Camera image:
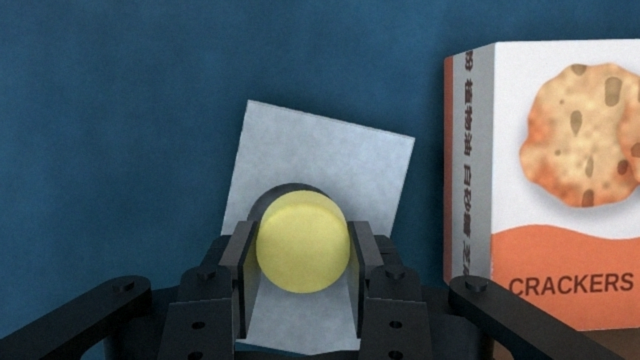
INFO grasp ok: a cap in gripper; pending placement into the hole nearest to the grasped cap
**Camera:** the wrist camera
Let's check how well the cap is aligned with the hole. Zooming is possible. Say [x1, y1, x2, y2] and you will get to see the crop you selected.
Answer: [160, 100, 400, 340]
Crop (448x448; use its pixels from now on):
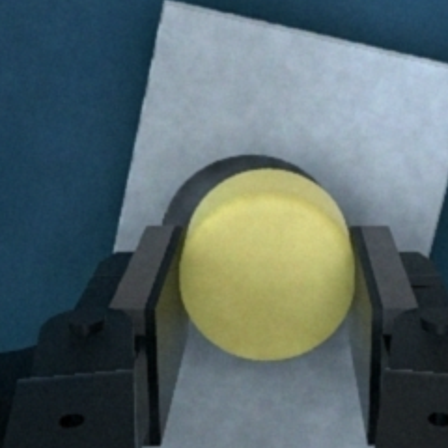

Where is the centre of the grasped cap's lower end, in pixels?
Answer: (267, 247)

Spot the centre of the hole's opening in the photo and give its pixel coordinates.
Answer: (251, 244)

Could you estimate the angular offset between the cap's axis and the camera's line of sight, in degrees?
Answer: 19 degrees

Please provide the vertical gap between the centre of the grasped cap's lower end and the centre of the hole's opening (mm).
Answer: 5.6 mm

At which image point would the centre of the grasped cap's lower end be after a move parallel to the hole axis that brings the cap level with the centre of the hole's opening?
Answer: (267, 240)

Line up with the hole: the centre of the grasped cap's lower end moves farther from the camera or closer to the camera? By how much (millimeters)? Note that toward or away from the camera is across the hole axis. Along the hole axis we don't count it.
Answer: farther, 0.8 mm

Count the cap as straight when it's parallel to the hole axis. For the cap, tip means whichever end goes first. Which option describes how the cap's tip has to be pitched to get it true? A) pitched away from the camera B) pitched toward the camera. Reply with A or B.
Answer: A

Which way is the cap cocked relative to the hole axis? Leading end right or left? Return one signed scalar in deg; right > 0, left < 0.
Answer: 1

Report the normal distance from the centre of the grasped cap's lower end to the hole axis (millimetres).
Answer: 3.3 mm
